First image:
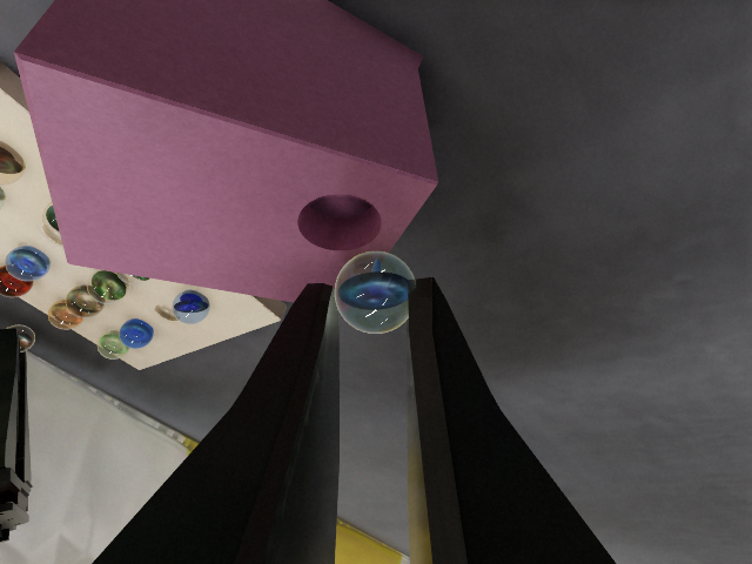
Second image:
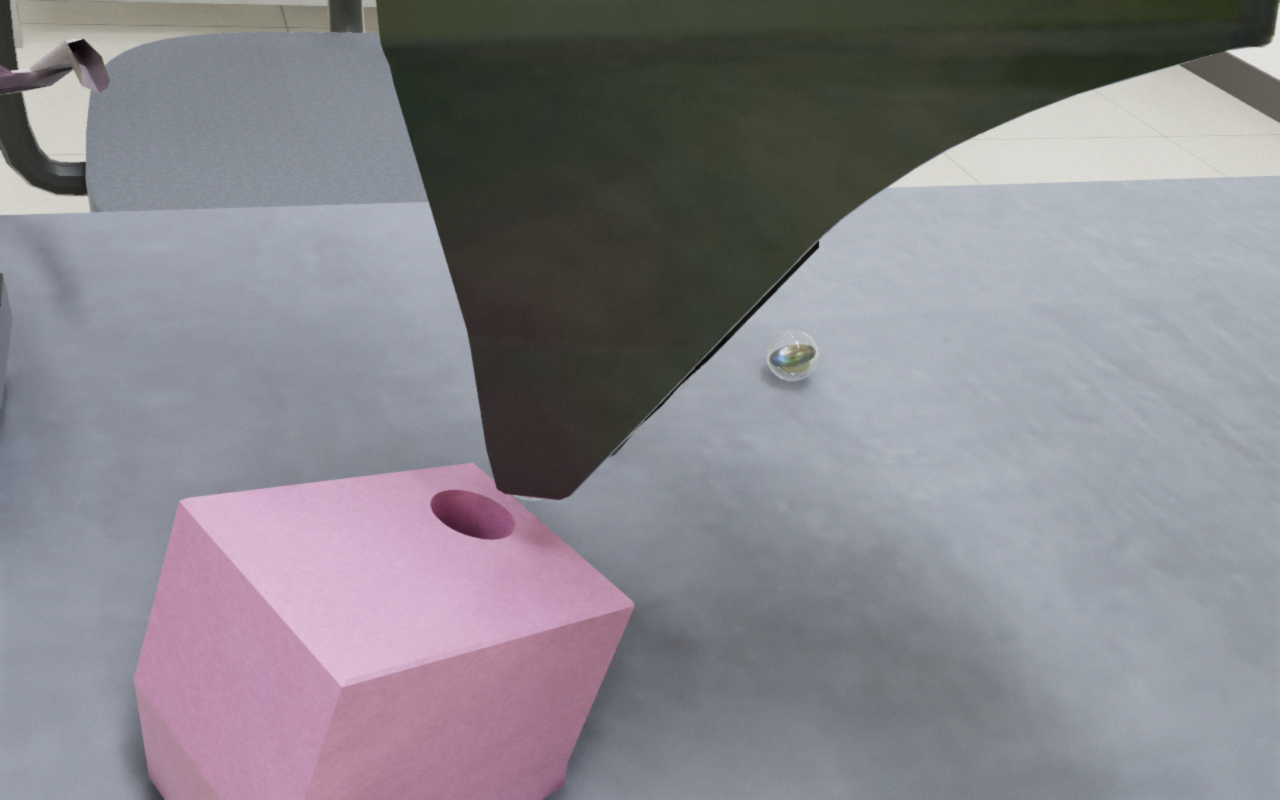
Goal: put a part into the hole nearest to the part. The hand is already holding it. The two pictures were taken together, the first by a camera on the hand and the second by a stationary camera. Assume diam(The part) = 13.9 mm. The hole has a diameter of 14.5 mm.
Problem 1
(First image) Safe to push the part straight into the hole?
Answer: No. Swing the part's tail end 2 degrees nearer to the camera, pivoting on its leading end. Shift the part 0.6 cm to the left and 0.4 cm nearer to the camera. Then slide it straight in.
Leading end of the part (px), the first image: (373,258)
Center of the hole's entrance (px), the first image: (340,224)
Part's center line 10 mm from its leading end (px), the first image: (376,308)
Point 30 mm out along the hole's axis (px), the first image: (339,391)
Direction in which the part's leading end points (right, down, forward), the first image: [-0.06, -0.85, 0.53]
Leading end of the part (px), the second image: (518,492)
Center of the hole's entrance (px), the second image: (473,514)
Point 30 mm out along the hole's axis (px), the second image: (531,353)
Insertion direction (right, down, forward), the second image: [-0.35, 0.87, 0.36]
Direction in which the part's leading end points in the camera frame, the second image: [-0.38, 0.85, 0.36]
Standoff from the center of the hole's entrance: 0.4 cm
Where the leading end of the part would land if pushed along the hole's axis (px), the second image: (510,514)
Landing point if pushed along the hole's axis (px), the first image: (372,239)
